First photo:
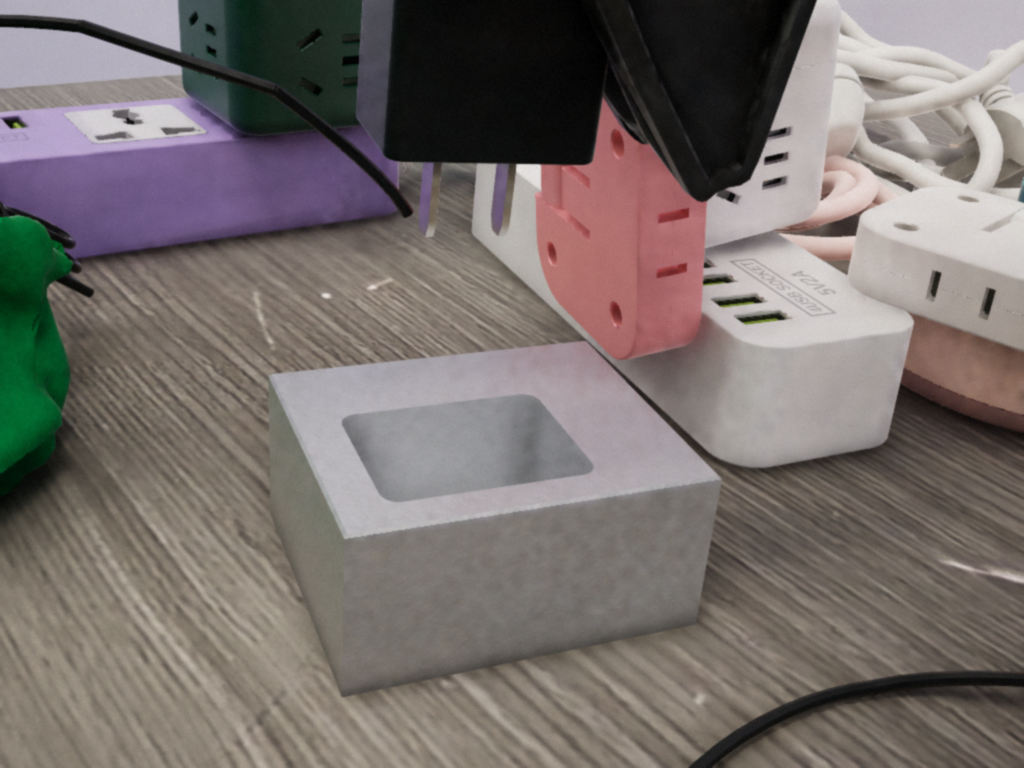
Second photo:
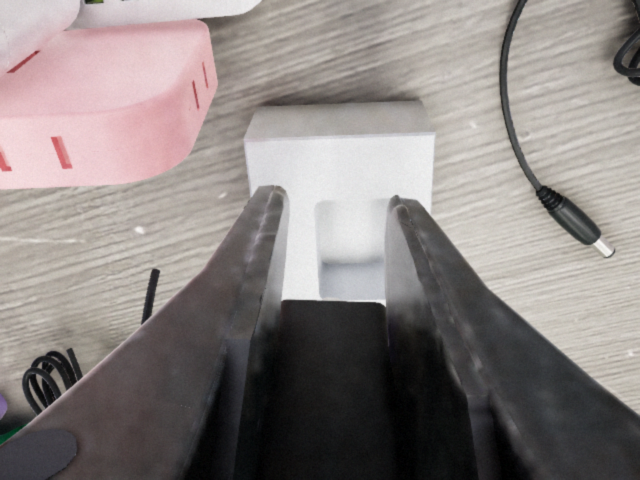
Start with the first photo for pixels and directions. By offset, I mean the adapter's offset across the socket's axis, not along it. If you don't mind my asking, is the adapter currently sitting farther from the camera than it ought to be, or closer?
farther
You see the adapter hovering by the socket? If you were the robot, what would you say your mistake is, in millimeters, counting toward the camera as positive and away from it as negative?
-9.3 mm
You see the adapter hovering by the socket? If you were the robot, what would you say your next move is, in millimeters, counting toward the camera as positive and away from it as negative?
+9.3 mm
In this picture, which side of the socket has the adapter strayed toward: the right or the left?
It has strayed toward the left.
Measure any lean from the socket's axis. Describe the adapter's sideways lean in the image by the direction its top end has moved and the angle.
Right, 2.3°
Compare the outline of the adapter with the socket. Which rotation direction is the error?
Clockwise
